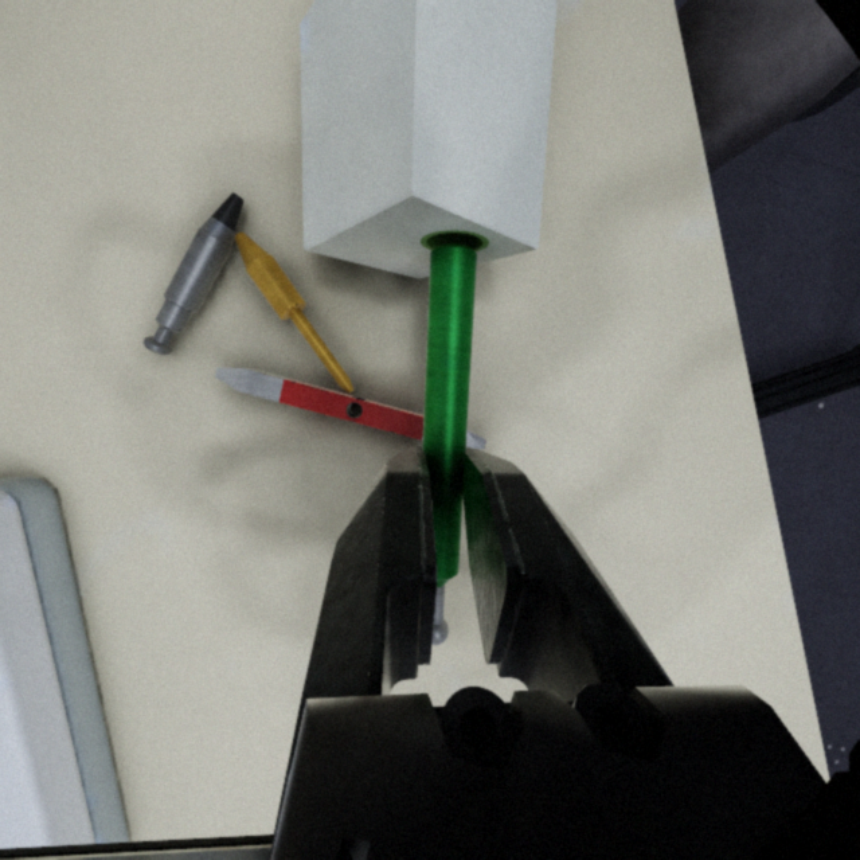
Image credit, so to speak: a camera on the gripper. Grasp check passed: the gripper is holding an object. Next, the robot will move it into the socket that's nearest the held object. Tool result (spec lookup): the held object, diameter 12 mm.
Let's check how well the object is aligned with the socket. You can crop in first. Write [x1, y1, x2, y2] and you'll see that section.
[370, 210, 570, 410]
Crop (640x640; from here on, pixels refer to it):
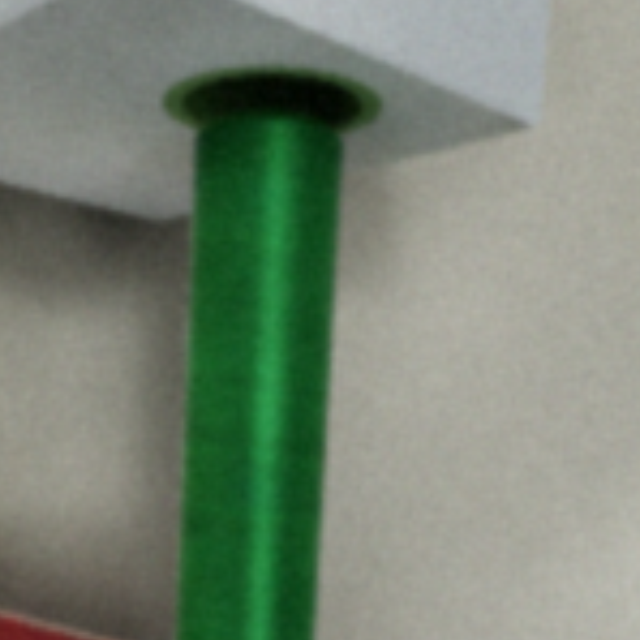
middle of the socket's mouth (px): [271, 107]
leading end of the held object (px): [269, 131]
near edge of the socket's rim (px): [273, 73]
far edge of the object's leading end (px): [268, 154]
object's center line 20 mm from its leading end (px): [256, 387]
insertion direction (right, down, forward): [0.04, -0.99, -0.15]
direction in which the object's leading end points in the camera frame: [0.04, -0.99, -0.14]
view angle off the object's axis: 72 deg
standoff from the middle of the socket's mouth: 1 mm
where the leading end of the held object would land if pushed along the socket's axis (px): [270, 118]
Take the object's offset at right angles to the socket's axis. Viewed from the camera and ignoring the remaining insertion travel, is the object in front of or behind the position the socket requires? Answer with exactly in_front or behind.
behind
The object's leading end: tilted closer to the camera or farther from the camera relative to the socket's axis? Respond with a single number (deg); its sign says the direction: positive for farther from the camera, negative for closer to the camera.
1
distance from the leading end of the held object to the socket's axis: 3 mm
